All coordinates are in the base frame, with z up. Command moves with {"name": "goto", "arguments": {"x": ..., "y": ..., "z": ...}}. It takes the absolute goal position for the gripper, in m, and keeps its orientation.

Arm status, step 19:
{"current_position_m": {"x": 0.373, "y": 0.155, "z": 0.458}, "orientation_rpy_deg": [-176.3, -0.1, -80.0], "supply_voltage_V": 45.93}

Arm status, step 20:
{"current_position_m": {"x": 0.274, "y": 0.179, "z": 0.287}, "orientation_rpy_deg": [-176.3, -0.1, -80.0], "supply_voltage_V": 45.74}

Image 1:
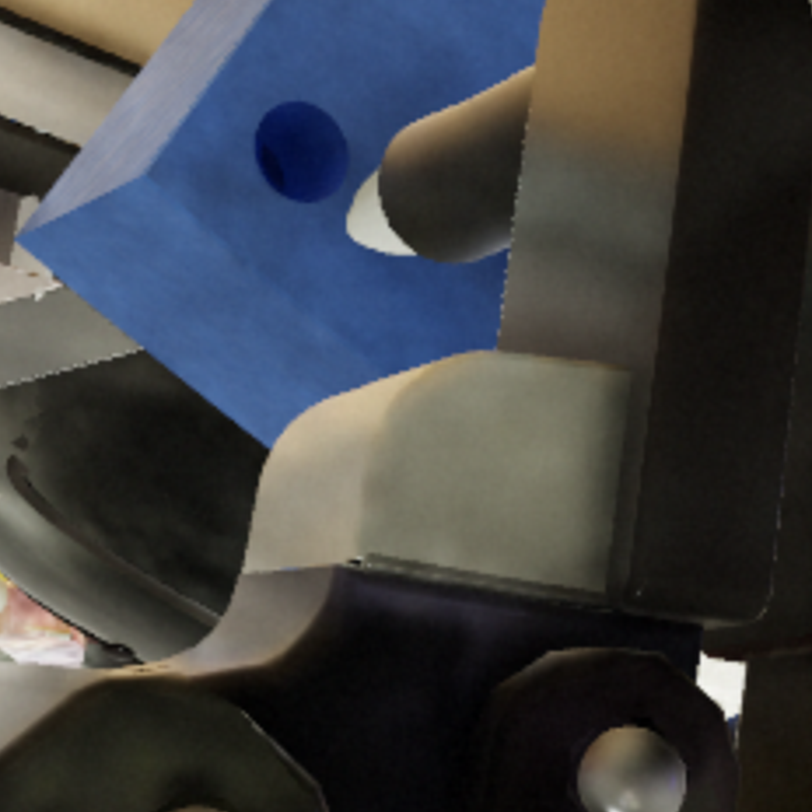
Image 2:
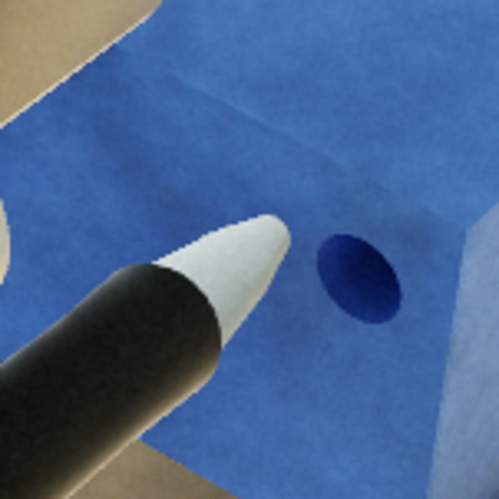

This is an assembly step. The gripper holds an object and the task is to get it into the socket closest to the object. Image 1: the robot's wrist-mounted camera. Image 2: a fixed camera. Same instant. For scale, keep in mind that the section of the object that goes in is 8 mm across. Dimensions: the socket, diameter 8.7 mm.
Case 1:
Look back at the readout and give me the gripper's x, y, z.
{"x": 0.274, "y": 0.179, "z": 0.287}
